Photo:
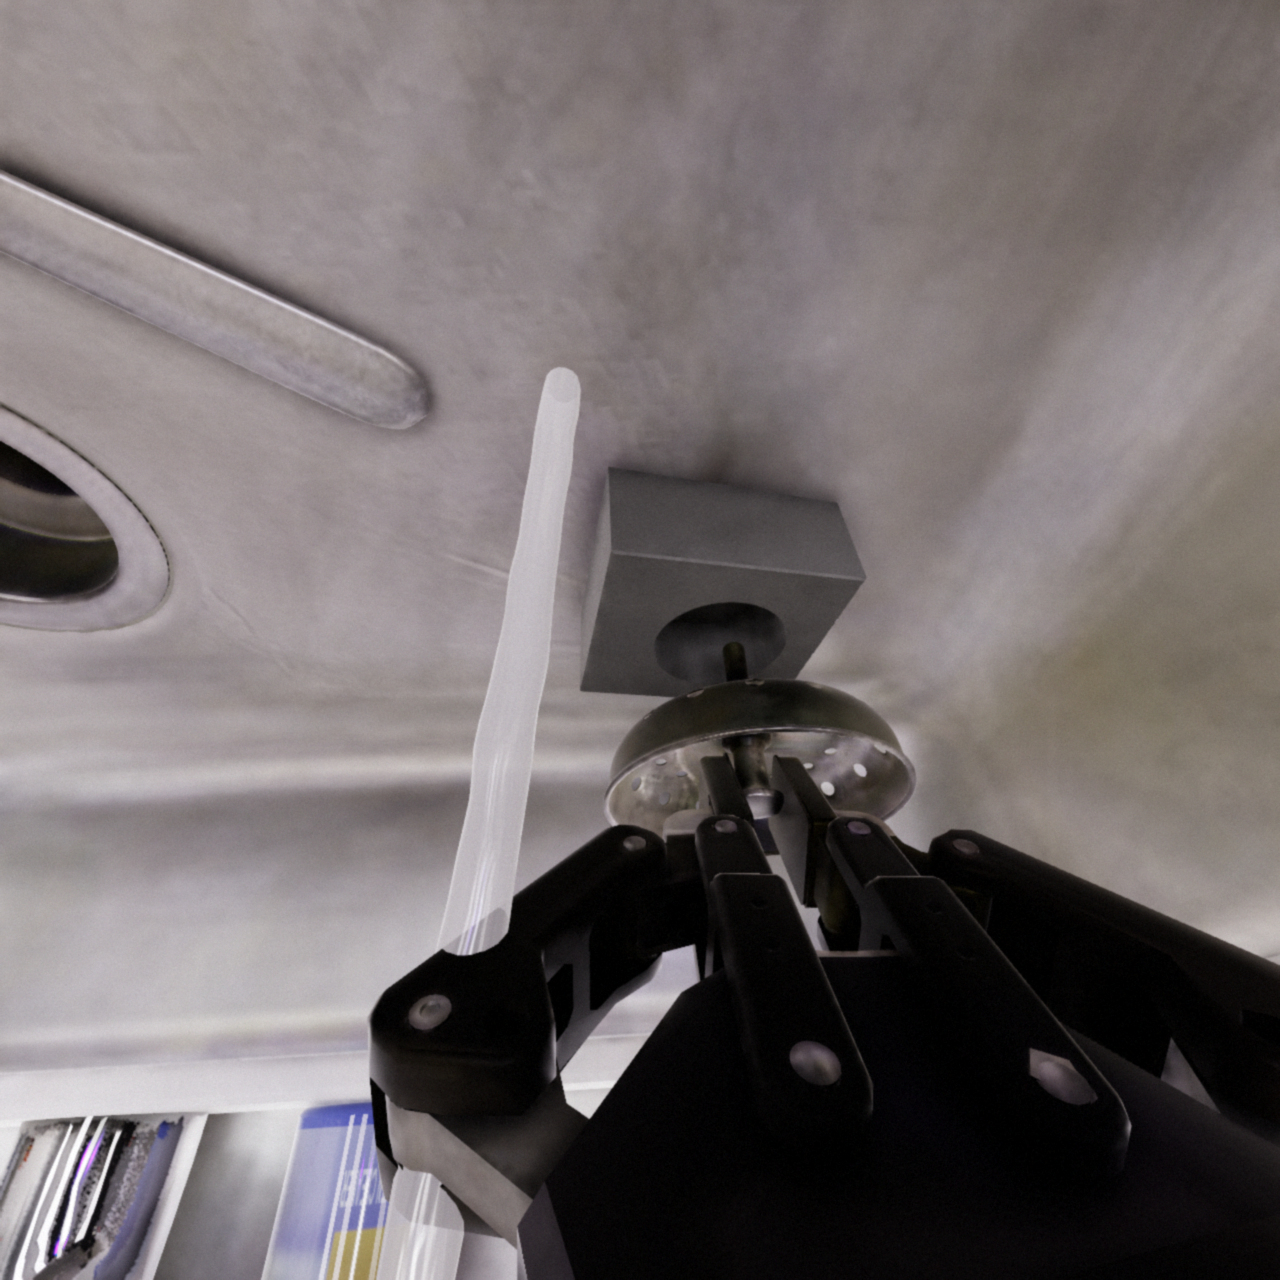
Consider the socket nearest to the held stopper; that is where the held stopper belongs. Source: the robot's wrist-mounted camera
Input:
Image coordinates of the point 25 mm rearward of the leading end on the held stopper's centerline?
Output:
[742, 715]

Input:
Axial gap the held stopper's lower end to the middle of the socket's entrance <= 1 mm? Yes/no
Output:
yes

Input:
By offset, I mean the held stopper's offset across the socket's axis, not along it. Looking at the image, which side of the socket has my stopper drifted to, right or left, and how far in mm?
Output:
Right, 4.0 mm

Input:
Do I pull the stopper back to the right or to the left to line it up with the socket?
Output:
left

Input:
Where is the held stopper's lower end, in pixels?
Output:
[732, 646]

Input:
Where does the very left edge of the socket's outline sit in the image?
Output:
[654, 657]

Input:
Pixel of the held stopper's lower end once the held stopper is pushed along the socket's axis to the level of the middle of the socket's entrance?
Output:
[732, 644]

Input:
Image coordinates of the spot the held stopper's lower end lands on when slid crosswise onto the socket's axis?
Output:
[720, 648]

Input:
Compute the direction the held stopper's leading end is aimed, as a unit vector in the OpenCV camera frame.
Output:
[-0.02, -0.78, 0.62]

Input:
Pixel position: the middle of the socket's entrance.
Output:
[719, 646]
